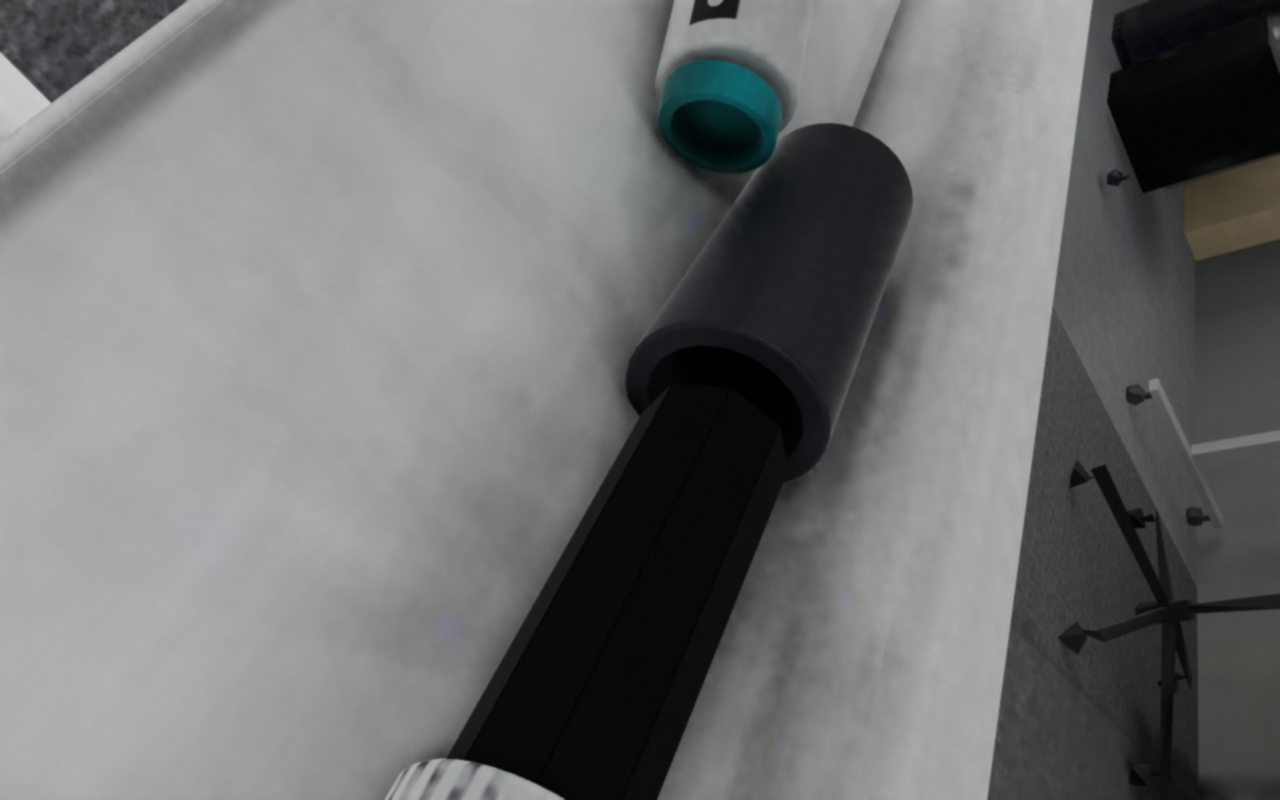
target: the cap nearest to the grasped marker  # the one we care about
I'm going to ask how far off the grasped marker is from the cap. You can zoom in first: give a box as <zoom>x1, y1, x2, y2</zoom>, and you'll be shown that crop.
<zoom>290, 20, 1070, 800</zoom>
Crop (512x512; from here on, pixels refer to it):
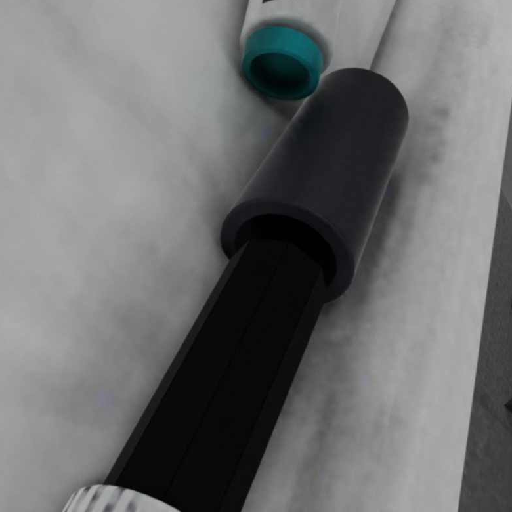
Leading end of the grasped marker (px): (278, 277)
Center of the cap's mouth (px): (285, 255)
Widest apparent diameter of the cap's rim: 108 px
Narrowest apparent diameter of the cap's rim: 75 px
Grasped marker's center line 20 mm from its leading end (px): (222, 391)
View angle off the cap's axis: 46 degrees
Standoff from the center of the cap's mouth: 5.8 mm
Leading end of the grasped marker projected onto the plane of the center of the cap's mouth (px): (292, 249)

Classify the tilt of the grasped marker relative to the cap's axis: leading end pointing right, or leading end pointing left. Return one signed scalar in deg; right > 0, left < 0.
-1

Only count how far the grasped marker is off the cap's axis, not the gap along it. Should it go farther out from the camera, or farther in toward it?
Farther out from the camera, 1.6 mm.

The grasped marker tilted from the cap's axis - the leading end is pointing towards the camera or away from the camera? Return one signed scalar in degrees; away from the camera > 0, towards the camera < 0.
0
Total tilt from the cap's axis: 1 degree
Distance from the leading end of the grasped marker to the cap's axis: 1.7 mm
